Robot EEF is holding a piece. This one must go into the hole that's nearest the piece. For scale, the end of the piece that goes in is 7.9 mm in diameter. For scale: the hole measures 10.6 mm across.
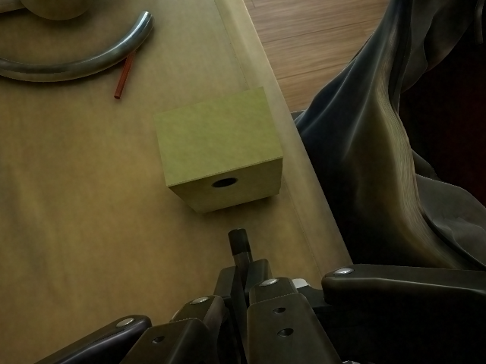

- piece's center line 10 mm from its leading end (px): (241, 253)
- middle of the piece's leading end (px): (236, 229)
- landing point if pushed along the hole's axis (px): (225, 183)
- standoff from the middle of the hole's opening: 0.0211 m
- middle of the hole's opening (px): (224, 182)
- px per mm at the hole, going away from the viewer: 0.7
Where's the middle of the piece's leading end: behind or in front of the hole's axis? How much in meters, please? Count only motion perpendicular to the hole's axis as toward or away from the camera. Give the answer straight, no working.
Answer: behind, 0.0004 m
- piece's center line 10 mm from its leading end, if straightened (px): (241, 253)
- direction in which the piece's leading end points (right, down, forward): [-0.24, -0.92, 0.32]
